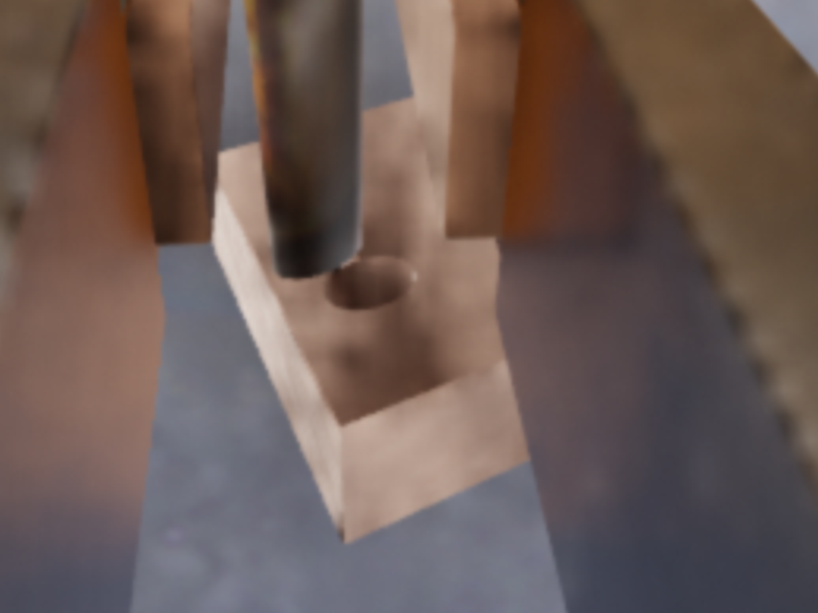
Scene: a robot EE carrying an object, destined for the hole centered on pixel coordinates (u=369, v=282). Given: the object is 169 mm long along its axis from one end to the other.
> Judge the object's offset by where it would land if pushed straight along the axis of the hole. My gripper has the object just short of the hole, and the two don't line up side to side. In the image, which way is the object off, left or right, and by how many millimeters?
Left, 7 mm
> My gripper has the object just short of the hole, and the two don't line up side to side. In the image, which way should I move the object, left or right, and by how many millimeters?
Right, 7 mm
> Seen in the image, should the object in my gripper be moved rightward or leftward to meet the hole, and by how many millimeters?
Rightward, 7 mm
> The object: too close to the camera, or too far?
Too close
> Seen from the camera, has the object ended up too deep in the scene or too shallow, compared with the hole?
Too shallow
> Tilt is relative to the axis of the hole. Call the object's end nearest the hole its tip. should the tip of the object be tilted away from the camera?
no
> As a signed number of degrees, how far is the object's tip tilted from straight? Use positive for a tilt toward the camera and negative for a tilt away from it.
-4°
